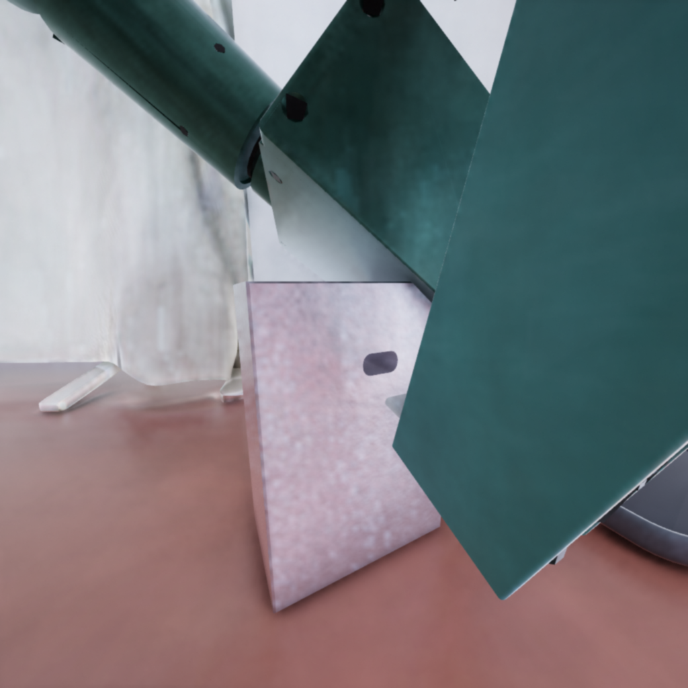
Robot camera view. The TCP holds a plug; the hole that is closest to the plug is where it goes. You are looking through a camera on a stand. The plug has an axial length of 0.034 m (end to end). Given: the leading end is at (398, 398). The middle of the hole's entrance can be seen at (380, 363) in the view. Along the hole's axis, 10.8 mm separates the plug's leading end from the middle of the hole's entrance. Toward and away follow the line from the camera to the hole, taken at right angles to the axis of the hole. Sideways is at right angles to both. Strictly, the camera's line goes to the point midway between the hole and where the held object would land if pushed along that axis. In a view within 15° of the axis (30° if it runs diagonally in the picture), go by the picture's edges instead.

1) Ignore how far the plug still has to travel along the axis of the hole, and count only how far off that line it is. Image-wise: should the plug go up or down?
Up
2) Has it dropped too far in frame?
Yes
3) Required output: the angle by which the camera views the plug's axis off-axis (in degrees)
51°
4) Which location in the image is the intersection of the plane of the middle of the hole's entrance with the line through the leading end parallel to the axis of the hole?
(375, 385)
